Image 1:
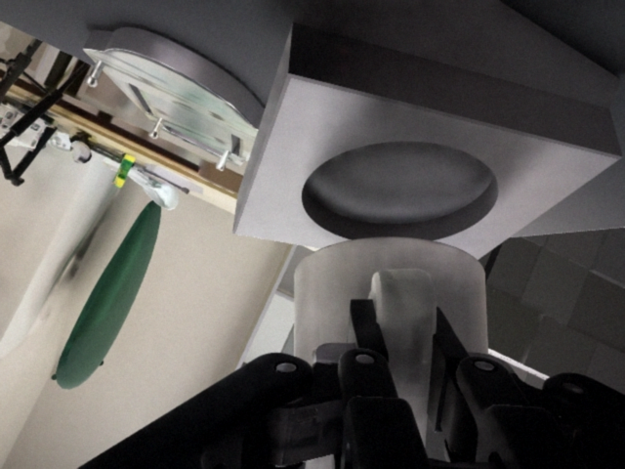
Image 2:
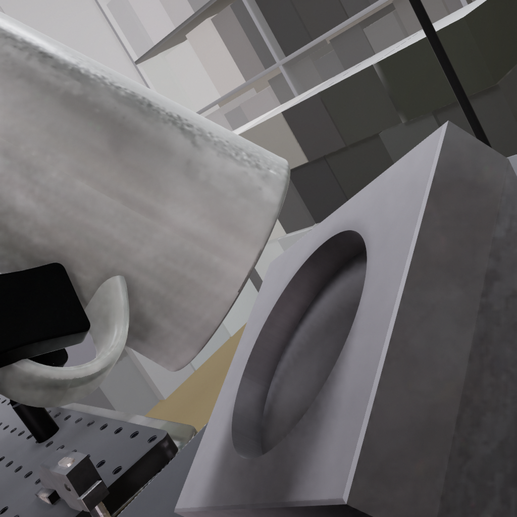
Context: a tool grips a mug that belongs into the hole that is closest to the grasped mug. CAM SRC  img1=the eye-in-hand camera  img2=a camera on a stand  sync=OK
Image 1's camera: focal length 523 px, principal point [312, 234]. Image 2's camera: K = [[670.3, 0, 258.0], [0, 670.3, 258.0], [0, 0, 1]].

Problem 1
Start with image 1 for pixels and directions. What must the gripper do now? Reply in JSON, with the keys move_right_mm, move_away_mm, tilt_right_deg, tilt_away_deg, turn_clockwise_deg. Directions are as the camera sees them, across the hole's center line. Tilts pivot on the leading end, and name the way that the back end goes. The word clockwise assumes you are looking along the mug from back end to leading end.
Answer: {"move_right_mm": 5.4, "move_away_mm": -13.1, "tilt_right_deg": 0, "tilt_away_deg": -1, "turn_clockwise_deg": 0}
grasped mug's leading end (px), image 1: [387, 277]
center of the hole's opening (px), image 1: [397, 201]
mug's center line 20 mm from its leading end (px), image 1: [387, 320]
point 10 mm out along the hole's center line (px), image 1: [397, 220]
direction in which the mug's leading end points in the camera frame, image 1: [0.05, -0.89, 0.45]
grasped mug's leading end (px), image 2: [228, 265]
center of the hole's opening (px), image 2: [293, 339]
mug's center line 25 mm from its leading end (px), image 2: [166, 230]
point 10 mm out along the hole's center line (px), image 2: [269, 326]
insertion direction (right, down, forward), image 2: [0.86, 0.47, 0.22]
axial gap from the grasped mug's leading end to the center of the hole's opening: 32.1 mm
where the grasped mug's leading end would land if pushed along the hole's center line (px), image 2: [304, 305]
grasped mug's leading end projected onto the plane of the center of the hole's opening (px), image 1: [385, 216]
